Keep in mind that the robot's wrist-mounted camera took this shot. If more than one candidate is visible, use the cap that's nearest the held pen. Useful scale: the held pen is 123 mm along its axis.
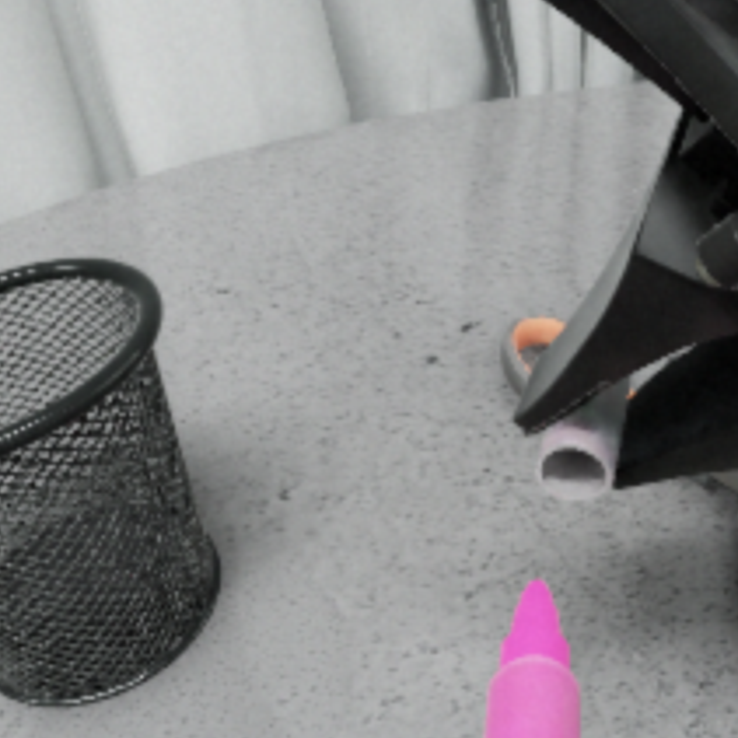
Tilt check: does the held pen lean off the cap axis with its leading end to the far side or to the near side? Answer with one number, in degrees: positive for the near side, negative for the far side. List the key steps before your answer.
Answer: Leading end at (537, 581)
30 mm back along its center line: (533, 711)
If it were straight, that would be at (505, 721)
The difference has a component of 13.2 px to the near side
At about 3.36 px/mm, that's 13.2 / 3.36 = 3.9 mm
Its back end leans asin(3.9 / 30) = 7° that way, so its leading end points to the far side
So: -7
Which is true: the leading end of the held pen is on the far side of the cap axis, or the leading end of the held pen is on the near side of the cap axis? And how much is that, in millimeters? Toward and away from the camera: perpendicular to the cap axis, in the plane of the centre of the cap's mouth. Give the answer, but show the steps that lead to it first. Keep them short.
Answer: Leading end at (537, 581), cap at (573, 473)
Gap along the axis ≈ 24.8 mm
Pushed straight in, it lands at (558, 487)
Its miss has a component of 16.7 px to the far side
Scale that way ≈ 3.72 px/mm
Offset = 16.7 / 3.72 = 4.5 mm
So: 4.5 mm to the far side
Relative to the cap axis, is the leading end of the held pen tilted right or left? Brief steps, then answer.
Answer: Leading end at (537, 581)
30 mm back along its center line: (533, 711)
If it were straight, that would be at (505, 721)
The difference has a component of 25.1 px right
At about 6.27 px/mm, that's 25.1 / 6.27 = 4.0 mm
Its back end leans asin(4.0 / 30) = 8° that way, so its leading end points left
So: Left
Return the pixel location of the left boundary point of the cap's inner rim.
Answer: (540, 466)
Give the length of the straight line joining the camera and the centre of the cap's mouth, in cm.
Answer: 19.2 cm
